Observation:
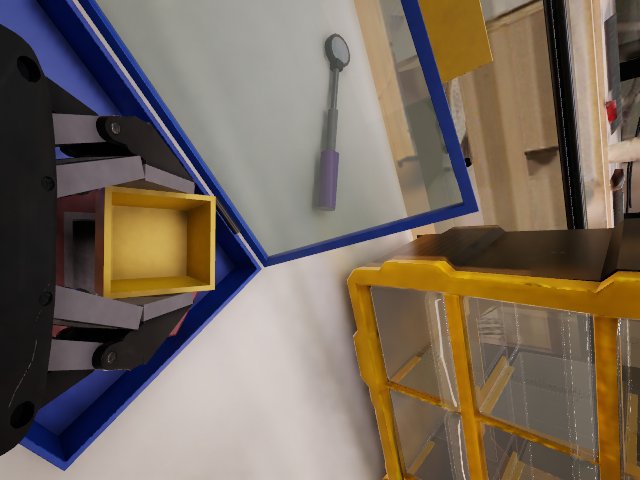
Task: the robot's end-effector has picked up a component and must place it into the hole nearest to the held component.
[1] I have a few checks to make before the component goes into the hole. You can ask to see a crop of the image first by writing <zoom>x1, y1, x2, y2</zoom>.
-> <zoom>20, 100, 300, 380</zoom>
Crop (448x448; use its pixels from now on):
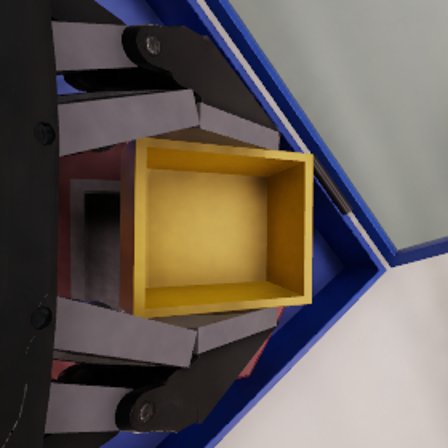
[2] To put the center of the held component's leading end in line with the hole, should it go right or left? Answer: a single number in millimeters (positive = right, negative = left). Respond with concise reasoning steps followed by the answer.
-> Leading end at [207, 228], hole at [171, 262]
Gap along the axis ≈ 25.0 mm
Pushed straight in, it lands at [184, 228]
Its miss has a component of 12.5 px right
Scale that way ≈ 3.2 px/mm
Offset = 12.5 / 3.2 = 3.9 mm
=> -3.9
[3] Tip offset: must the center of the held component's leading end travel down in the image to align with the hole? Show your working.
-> Leading end at [207, 228], hole at [171, 262]
Gap along the axis ≈ 25.0 mm
Pushed straight in, it lands at [184, 228]
Its miss has a component of 33.2 px up in the image
Scale that way ≈ 2.85 px/mm
Offset = 33.2 / 2.85 = 11.6 mm
=> yes
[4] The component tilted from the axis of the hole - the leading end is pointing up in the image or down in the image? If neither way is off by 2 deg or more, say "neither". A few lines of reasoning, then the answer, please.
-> Leading end at [207, 228]
20 mm back along its center line: [224, 228]
If it were straight, that would be at [229, 228]
The difference has a component of 0.2 px down in the image
At about 3.44 px/mm, that's 0.2 / 3.44 = 0.1 mm
Its back end leans asin(0.1 / 20) = 0° that way
=> neither
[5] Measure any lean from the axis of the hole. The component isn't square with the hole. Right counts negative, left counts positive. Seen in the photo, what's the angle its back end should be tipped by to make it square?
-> -4°
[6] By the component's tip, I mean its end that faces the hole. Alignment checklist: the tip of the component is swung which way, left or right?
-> right
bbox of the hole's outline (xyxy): [83, 190, 244, 343]
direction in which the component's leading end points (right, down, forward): [-0.65, 0.01, 0.76]
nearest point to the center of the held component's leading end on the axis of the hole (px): [193, 265]
